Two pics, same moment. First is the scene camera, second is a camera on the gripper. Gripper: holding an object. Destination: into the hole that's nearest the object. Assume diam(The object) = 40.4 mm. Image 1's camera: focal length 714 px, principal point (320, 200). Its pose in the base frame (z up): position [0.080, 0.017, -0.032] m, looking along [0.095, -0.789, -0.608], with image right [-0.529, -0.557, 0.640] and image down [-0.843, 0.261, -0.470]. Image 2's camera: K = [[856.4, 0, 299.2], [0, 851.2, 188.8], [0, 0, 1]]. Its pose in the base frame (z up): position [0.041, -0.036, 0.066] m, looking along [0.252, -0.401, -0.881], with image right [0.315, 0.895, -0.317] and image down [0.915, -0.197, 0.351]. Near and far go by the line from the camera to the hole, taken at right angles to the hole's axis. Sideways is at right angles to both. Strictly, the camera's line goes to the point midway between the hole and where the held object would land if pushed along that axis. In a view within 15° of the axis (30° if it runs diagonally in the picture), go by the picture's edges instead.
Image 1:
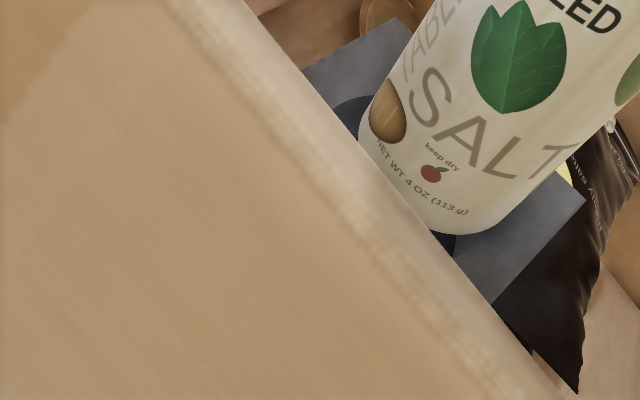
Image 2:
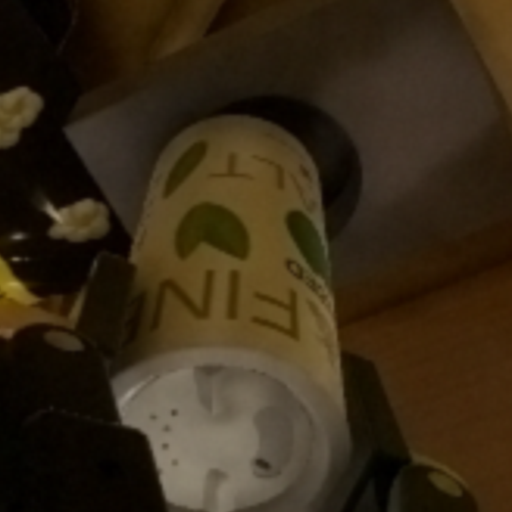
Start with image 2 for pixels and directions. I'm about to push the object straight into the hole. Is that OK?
Not yet. Shift the object 0.0082 m right. Then slide it straight in.
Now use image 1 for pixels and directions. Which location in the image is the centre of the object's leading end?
(434, 163)
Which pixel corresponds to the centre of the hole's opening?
(405, 173)
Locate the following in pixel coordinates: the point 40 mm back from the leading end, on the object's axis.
(530, 46)
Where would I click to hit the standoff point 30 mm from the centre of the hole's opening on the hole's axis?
(468, 92)
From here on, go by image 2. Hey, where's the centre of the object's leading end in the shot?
(236, 189)
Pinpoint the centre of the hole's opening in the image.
(270, 182)
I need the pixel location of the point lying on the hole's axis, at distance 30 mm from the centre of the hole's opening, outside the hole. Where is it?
(272, 241)
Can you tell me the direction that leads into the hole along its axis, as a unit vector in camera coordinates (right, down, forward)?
[-0.05, -0.43, 0.90]
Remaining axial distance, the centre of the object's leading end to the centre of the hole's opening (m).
0.0010 m
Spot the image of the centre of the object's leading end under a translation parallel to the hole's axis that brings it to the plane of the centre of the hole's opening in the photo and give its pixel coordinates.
(236, 187)
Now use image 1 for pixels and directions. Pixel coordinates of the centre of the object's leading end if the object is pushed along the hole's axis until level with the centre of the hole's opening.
(432, 165)
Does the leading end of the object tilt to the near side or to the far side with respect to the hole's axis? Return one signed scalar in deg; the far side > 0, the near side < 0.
-1
